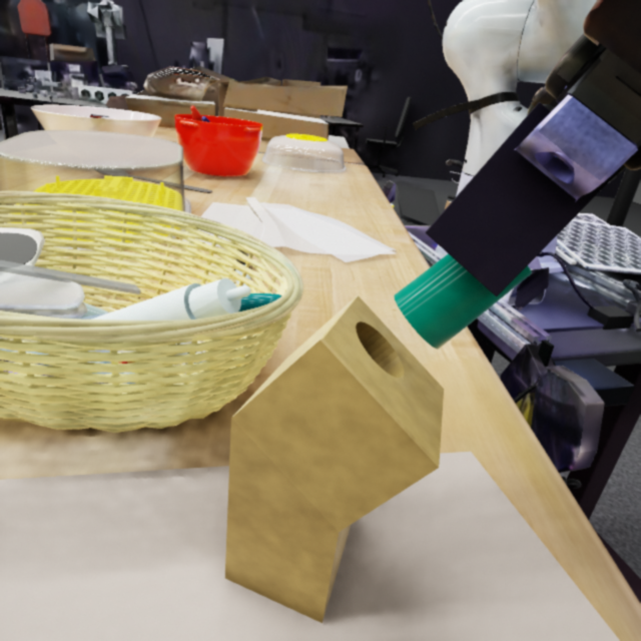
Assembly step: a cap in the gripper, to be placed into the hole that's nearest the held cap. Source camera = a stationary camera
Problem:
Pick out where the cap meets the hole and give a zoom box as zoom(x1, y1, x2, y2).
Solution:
zoom(340, 250, 510, 420)
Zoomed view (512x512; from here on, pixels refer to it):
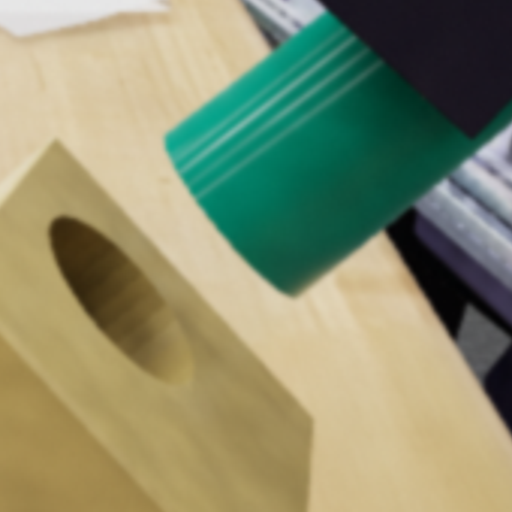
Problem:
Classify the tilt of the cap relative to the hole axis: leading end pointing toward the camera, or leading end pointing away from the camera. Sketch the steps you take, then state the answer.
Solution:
If it were straight, the cap would be seen about 76° from end-on
It's seen about 80° from end-on
Its rear end leans 80 - 76 = 4° away from the camera, so its leading end points toward the camera
=> Toward
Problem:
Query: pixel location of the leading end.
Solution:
(231, 215)
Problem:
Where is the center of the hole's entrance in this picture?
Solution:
(122, 298)
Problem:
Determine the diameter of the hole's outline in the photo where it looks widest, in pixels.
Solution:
212 px
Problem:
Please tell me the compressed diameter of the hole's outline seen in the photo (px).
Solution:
70 px
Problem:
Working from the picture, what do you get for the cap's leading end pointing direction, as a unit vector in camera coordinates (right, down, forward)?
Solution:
[-0.72, 0.62, 0.32]
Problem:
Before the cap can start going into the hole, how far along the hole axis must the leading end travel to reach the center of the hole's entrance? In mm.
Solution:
13.0 mm
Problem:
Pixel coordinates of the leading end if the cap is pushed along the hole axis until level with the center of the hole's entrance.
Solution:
(125, 302)
